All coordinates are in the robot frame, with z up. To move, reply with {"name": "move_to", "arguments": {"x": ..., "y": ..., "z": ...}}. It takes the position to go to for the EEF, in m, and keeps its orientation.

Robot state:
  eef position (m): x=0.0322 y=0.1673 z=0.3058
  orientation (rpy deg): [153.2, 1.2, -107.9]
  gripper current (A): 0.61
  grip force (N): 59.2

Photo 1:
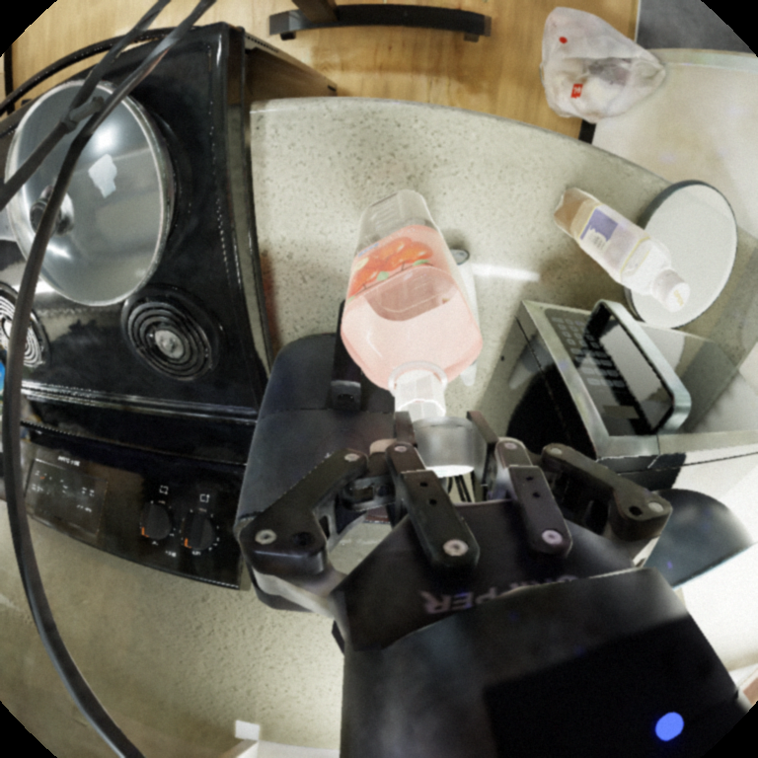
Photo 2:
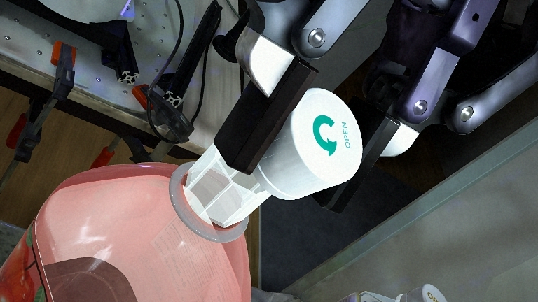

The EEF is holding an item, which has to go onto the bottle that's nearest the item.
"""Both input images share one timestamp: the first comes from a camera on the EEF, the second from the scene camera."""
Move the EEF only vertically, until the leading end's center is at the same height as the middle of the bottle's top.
{"name": "move_to", "arguments": {"x": 0.0322, "y": 0.1673, "z": 0.2973}}
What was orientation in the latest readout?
[153.2, 1.2, -107.9]
